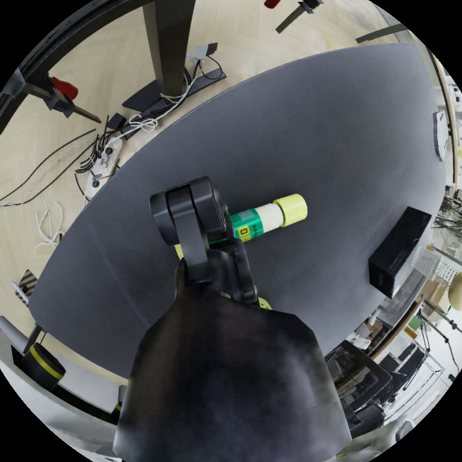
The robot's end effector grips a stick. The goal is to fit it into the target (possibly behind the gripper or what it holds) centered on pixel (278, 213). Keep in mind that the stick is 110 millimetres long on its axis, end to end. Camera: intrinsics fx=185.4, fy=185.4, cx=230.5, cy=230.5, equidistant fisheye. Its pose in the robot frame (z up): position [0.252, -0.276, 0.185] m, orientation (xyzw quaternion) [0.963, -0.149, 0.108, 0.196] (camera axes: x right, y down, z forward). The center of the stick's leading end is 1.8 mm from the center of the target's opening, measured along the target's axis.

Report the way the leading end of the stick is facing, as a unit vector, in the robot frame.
[1.00, 0.01, -0.02]

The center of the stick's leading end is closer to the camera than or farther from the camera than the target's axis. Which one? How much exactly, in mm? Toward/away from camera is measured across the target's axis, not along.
Unclear from this view: somewhere between 11.0 mm closer and 1.0 mm farther. I'd look again from closer, or from another side.

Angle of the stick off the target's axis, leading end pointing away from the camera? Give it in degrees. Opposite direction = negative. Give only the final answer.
1

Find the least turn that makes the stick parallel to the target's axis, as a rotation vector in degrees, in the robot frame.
[0, -1, 0]

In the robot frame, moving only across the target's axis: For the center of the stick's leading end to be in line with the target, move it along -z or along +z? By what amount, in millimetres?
1.4 mm -z

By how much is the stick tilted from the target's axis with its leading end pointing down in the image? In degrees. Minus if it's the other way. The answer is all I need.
-1

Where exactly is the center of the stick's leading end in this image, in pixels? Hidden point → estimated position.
(277, 214)

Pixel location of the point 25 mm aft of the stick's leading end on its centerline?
(256, 221)

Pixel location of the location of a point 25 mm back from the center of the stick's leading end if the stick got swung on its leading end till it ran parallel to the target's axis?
(256, 221)

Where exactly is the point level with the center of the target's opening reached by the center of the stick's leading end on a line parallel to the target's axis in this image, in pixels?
(278, 213)

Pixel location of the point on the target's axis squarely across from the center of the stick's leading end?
(276, 214)
